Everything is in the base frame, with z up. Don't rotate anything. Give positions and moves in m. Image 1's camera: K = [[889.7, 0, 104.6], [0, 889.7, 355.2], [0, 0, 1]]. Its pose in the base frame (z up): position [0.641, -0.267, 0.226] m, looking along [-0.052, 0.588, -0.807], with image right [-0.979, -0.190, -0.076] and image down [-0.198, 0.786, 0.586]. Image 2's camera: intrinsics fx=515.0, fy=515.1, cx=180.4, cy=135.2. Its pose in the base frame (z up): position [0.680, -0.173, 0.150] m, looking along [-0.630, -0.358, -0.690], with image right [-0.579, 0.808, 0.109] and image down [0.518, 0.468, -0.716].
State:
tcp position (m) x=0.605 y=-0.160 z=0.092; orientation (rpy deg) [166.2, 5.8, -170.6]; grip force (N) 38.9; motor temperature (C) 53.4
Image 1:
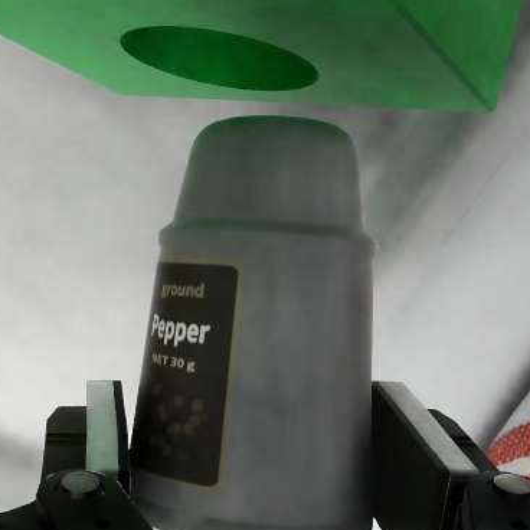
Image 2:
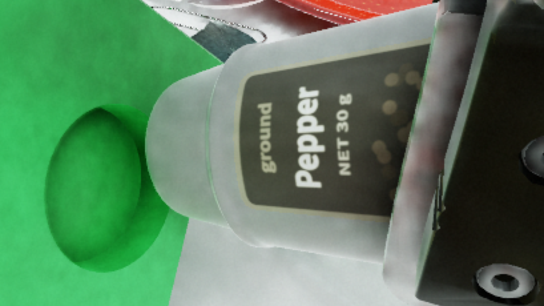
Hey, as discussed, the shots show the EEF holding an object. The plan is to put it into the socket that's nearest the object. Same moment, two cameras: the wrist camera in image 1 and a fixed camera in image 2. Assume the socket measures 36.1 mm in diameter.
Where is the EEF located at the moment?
x=0.605 y=-0.160 z=0.092

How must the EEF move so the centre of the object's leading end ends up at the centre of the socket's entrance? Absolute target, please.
x=0.617 y=-0.167 z=0.085

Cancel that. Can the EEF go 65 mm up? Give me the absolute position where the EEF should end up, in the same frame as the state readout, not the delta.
x=0.605 y=-0.160 z=0.157
